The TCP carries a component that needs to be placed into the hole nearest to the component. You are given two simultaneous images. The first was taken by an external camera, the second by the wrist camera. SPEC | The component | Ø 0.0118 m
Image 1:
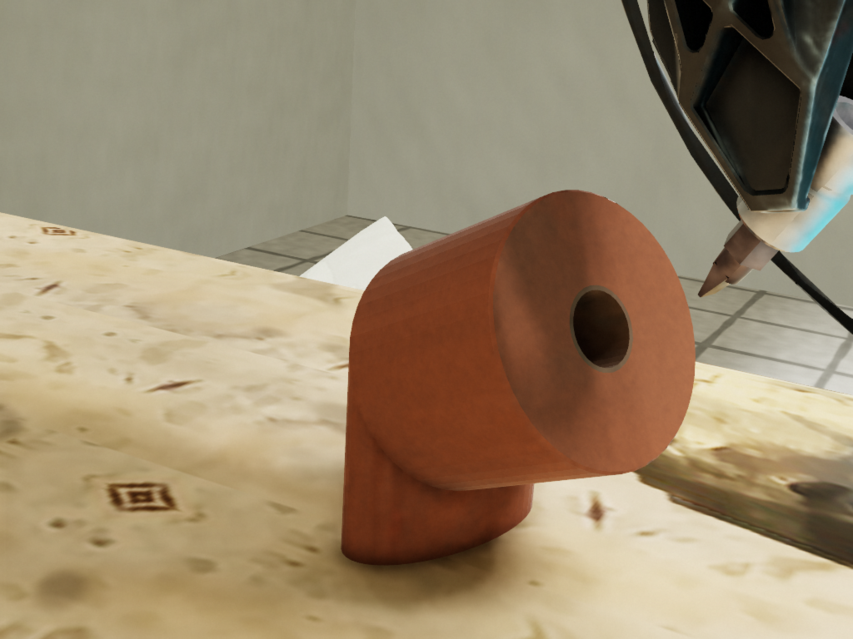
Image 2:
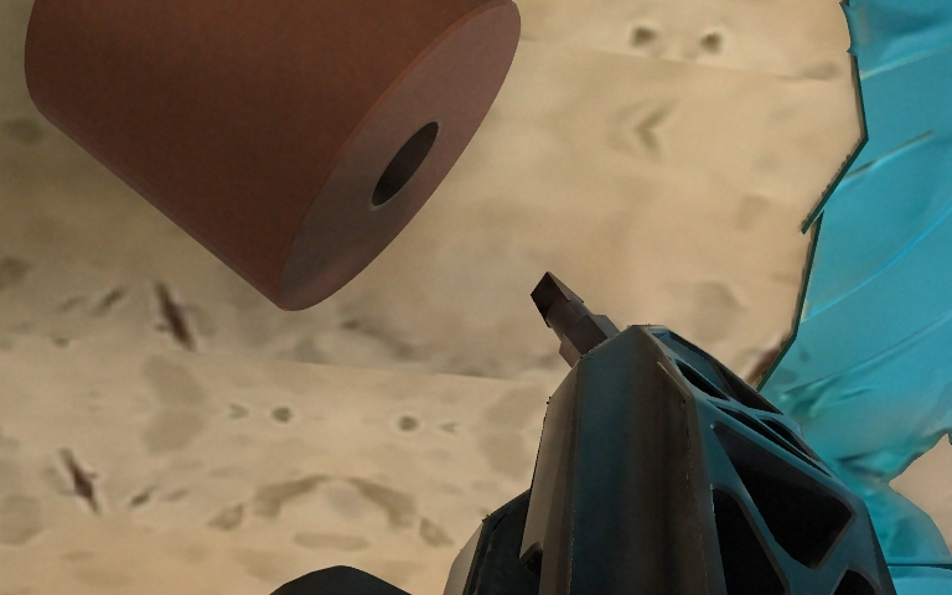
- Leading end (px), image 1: (706, 294)
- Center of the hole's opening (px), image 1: (601, 328)
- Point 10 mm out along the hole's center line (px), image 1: (646, 317)
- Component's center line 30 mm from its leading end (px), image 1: (835, 150)
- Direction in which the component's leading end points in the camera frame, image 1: [-0.41, 0.63, 0.66]
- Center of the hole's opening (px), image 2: (405, 164)
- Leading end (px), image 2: (539, 283)
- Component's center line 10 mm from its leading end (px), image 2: (584, 336)
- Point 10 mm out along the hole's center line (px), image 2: (465, 210)
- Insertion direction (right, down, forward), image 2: [-0.78, -0.61, 0.12]
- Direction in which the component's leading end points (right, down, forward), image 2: [-0.52, -0.66, 0.54]
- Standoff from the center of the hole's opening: 24 mm
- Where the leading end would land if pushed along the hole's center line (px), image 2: (397, 172)
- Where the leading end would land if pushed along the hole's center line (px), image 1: (595, 322)
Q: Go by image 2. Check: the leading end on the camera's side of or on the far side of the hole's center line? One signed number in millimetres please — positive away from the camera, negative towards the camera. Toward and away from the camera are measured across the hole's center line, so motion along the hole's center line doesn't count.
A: -1
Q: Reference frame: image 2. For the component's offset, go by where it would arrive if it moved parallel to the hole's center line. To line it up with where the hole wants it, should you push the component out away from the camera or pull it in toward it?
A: Push out
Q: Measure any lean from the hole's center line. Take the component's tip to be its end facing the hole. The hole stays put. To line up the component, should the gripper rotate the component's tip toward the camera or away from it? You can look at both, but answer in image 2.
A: Rotate the tip 27.0° toward the camera.
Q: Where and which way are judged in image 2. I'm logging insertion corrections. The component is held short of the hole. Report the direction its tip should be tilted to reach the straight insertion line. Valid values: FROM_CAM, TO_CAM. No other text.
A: TO_CAM
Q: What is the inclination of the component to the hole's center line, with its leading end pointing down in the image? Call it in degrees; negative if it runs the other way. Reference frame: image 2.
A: -10.2
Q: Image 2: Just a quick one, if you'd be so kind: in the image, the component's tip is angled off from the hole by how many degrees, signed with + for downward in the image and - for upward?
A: -10.2°
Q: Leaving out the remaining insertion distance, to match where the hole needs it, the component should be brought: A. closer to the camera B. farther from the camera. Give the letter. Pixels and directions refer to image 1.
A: B
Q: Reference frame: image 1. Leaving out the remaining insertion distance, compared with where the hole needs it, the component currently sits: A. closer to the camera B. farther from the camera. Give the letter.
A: A
